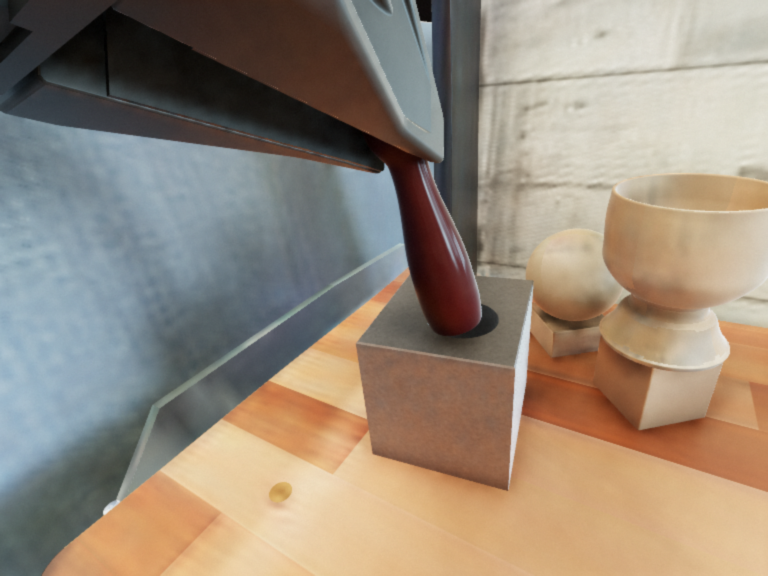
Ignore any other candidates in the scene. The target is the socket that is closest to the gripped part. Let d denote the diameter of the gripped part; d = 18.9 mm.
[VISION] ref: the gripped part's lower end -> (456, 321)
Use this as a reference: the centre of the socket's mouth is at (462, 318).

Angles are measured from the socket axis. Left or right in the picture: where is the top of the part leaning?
Left

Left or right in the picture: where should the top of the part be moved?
Right

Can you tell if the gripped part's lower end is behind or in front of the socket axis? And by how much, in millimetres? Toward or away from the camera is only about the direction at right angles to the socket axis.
in front, 7.8 mm

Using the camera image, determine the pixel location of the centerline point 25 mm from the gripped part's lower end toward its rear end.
(435, 253)

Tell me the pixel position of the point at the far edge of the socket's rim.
(461, 301)

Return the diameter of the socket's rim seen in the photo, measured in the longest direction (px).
72 px

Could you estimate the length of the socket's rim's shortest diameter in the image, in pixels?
37 px

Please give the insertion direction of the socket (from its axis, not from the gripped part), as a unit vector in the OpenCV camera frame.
[0.10, 0.89, 0.45]

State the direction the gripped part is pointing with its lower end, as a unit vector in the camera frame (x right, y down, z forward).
[0.32, 0.85, 0.42]

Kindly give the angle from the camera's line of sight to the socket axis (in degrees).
58°

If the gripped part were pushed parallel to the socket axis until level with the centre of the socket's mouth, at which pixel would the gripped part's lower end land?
(456, 330)

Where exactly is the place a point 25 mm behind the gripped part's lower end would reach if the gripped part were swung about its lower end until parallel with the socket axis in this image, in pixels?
(454, 250)
